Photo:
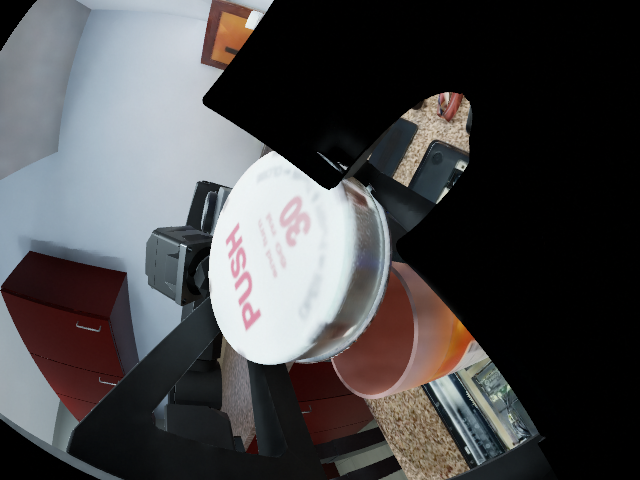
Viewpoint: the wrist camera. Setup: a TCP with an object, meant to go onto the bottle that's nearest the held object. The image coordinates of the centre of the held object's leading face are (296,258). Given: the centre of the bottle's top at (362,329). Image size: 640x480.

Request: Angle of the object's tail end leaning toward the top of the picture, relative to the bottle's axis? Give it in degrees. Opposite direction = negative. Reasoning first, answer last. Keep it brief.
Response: Leading end at (296,258)
10 mm back along its center line: (269,252)
If it were straight, that would be at (263,253)
The difference has a component of 0.5 px toward the bottom of the picture
At about 3.7 px/mm, that's 0.5 / 3.7 = 0.1 mm
Its tail end leans asin(0.1 / 10) = 1° that way, so its leading end points toward the top of the picture
So: -1

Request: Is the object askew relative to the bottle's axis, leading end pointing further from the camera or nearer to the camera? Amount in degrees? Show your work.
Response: If it were straight, the object would be seen about 68° from end-on
It's seen about 47° from end-on
Its tail end leans 68 - 47 = 21° nearer to the camera, so its leading end points further from the camera
So: 21 degrees further

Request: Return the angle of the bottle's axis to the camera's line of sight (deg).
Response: 52

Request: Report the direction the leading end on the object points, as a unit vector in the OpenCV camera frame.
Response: [0.65, 0.20, 0.73]

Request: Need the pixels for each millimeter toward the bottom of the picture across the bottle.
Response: 2.8

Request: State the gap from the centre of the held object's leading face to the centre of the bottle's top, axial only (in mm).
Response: 27.7

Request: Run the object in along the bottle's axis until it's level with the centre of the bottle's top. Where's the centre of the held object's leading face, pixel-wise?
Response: (371,268)
